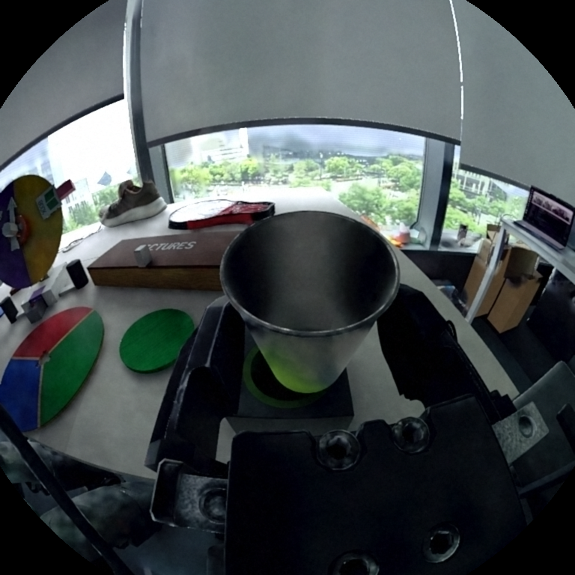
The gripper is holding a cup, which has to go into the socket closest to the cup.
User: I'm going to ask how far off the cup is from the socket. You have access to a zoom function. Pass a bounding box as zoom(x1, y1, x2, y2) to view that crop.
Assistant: zoom(160, 200, 470, 510)
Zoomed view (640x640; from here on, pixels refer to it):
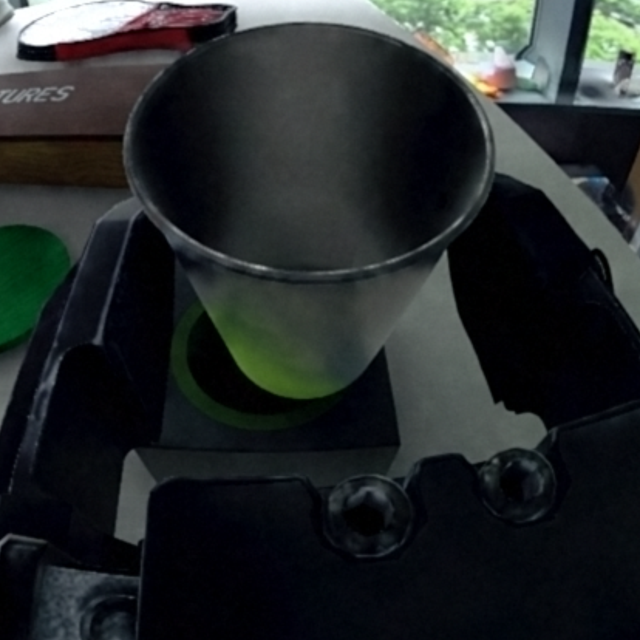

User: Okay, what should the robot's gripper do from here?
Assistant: Swing the cup's back end 13.1° away from the camera, pivoting on its lower end. Move the cup 11.5 mm left. Then slide it straight in.
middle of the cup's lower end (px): (303, 328)
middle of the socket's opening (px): (265, 344)
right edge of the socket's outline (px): (345, 341)
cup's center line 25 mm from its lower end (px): (305, 288)
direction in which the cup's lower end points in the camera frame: [0.05, 0.66, 0.75]
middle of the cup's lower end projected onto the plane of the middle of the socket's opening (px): (302, 342)
